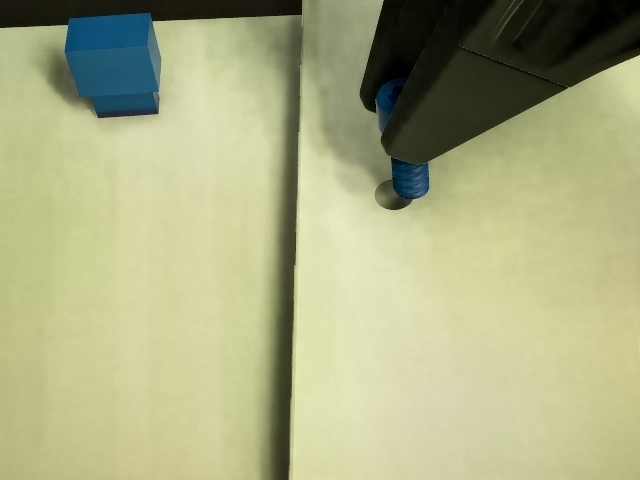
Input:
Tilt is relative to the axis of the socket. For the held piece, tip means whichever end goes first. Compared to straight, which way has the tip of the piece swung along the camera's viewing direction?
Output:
Toward the camera
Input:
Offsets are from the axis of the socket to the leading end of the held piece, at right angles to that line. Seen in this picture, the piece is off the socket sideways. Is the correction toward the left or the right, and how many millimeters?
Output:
Toward the left, 4.0 mm
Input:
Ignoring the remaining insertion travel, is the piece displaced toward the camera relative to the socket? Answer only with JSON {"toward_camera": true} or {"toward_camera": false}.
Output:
{"toward_camera": true}
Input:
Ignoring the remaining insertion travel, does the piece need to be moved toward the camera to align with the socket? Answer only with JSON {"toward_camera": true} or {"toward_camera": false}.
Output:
{"toward_camera": false}
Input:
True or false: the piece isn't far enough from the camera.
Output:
True
